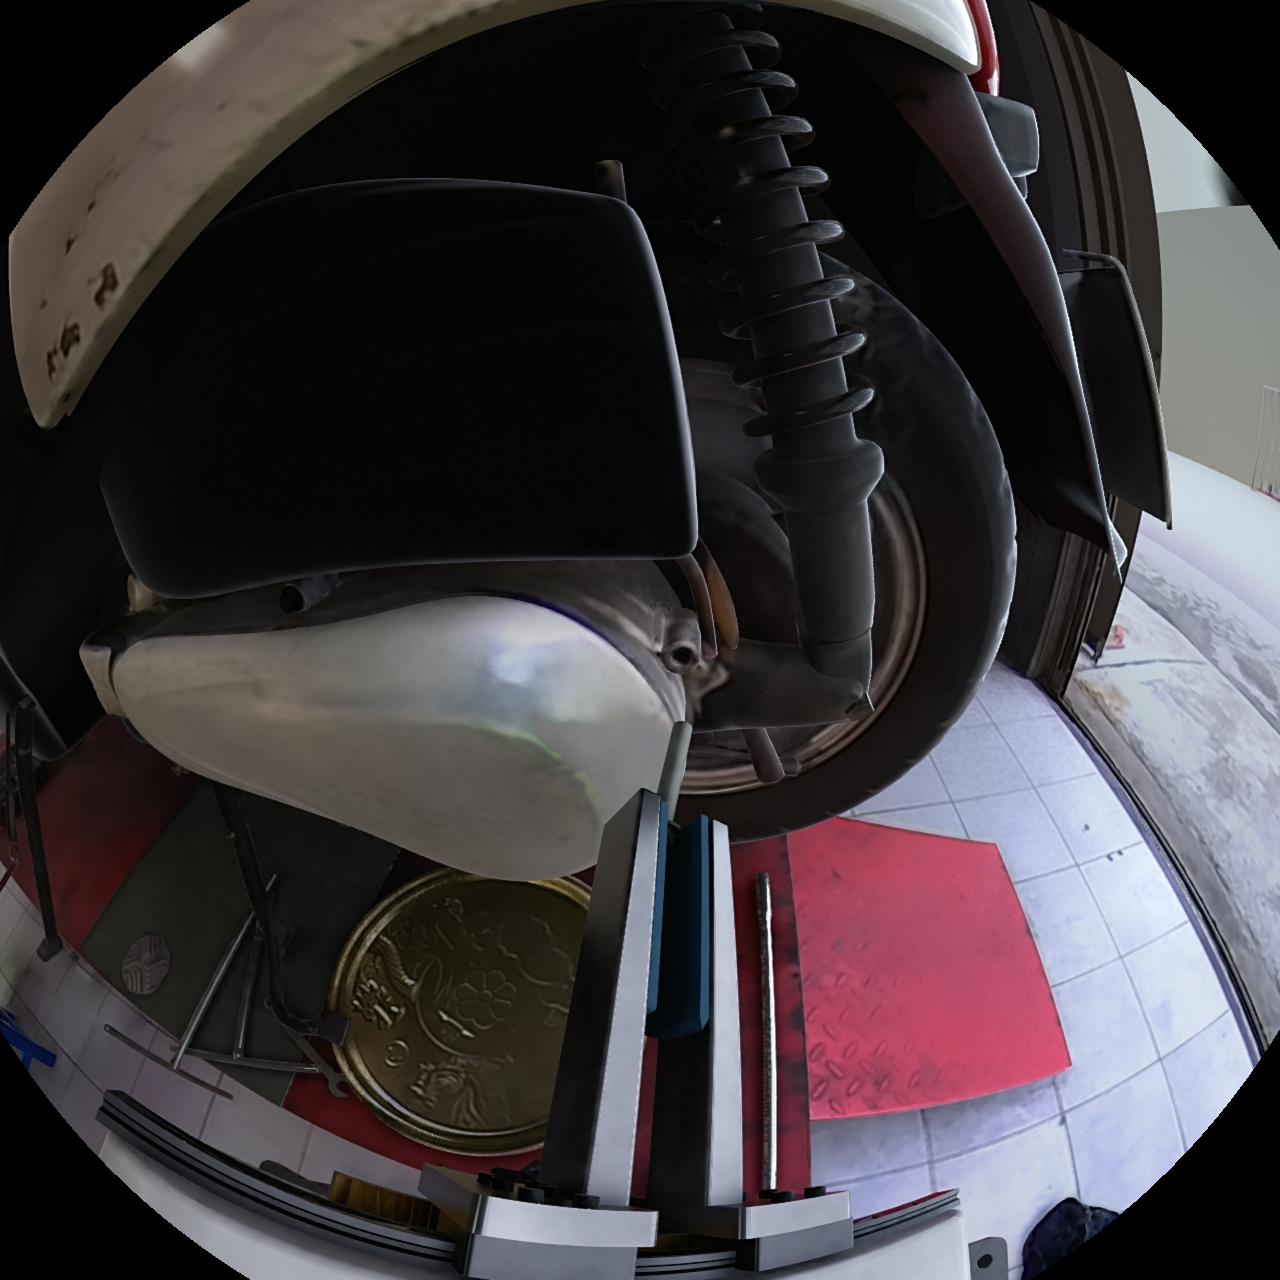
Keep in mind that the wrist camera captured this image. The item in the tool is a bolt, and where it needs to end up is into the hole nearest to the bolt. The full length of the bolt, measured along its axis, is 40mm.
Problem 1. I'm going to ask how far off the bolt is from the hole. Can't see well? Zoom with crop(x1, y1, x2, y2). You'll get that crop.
crop(510, 560, 770, 820)
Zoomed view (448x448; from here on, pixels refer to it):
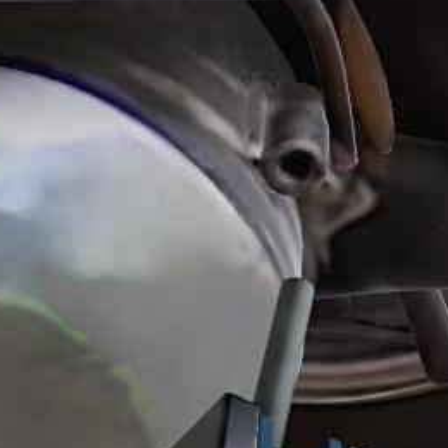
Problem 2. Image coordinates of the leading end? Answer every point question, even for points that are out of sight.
(297, 285)
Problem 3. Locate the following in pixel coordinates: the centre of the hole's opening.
(293, 169)
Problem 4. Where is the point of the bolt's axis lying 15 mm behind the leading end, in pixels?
(281, 357)
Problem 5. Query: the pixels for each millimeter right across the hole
4.7
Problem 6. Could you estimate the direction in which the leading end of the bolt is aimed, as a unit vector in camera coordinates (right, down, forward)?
[0.22, -0.69, 0.69]
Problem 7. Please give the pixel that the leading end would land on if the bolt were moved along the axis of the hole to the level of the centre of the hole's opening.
(304, 160)
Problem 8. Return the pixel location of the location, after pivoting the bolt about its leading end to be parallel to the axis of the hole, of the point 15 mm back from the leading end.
(294, 345)
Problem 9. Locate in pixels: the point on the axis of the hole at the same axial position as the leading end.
(284, 295)
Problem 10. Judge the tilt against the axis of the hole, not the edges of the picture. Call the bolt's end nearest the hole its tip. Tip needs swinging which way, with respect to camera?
Away from the camera.
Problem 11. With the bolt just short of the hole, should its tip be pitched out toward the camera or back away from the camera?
Back away from the camera
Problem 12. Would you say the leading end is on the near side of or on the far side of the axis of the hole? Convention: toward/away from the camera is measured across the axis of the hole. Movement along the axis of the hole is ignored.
Near side
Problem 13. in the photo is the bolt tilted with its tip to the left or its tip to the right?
right
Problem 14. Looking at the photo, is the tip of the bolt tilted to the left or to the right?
To the right.
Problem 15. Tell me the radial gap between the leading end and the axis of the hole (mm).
3.3
